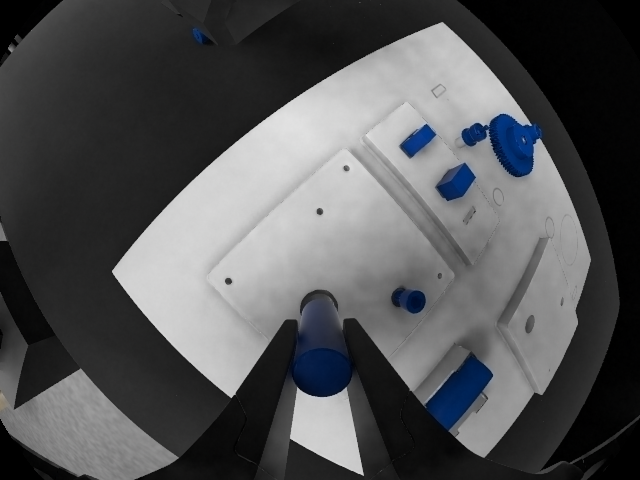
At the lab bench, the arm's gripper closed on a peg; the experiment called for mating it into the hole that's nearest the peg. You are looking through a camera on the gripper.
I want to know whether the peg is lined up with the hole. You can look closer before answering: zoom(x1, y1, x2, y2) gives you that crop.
zoom(260, 250, 410, 400)
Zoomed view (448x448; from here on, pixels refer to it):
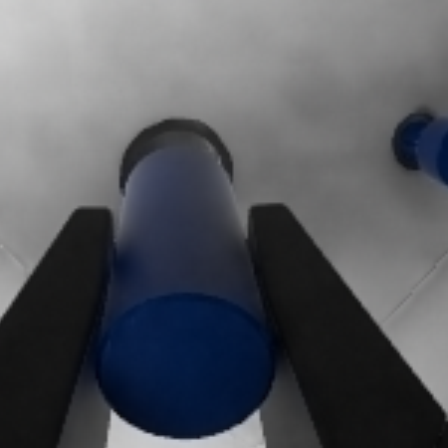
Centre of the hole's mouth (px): (176, 176)
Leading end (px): (178, 196)
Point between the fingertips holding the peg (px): (170, 235)
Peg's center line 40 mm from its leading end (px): (183, 326)
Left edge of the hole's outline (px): (129, 177)
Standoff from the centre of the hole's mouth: 24.7 mm
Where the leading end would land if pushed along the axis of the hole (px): (153, 165)

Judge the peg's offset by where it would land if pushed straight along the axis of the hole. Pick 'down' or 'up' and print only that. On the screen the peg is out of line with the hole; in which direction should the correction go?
down

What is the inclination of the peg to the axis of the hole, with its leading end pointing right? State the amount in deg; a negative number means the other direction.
+10

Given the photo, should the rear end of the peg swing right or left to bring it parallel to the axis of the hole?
Right

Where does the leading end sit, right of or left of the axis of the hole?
Left

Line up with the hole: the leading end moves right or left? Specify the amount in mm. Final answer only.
Right, 4.2 mm
